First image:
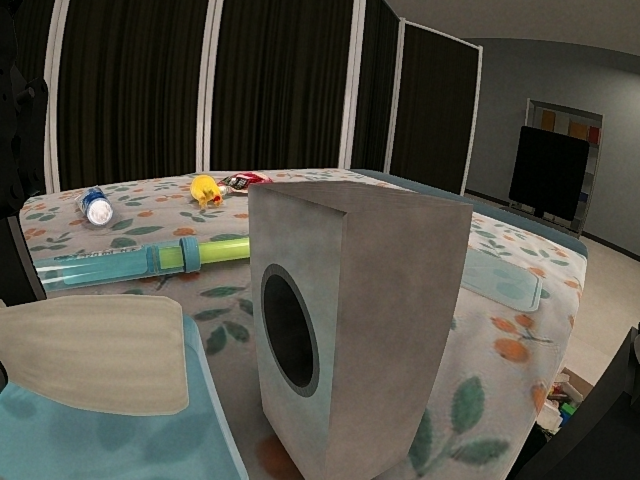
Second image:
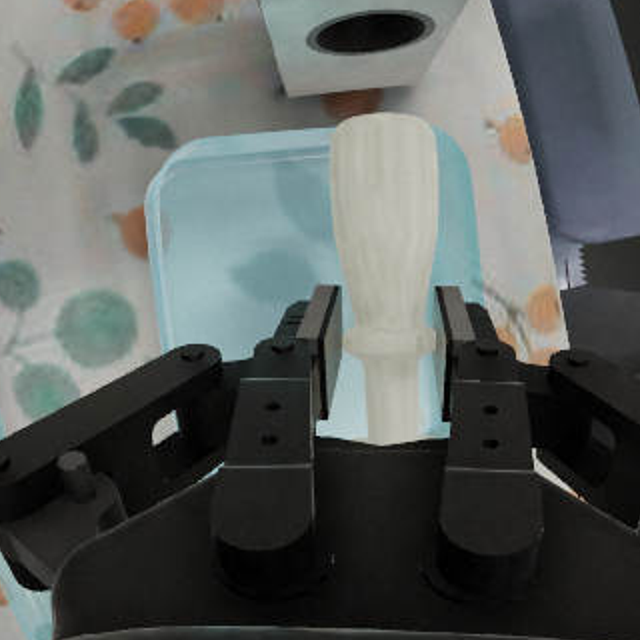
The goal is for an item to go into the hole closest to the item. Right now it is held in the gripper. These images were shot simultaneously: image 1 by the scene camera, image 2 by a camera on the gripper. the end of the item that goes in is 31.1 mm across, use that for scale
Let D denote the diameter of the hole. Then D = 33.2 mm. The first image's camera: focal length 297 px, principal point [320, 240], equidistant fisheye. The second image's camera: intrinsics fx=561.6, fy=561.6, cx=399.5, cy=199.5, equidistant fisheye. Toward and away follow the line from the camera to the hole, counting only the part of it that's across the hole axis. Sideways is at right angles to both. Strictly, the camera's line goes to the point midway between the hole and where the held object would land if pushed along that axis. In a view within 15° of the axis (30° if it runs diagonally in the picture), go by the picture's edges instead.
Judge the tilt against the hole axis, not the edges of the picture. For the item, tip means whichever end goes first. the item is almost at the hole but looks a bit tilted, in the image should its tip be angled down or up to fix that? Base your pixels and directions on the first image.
its tip should be angled up.

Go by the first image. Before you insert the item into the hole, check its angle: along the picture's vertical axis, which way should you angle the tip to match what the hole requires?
Up
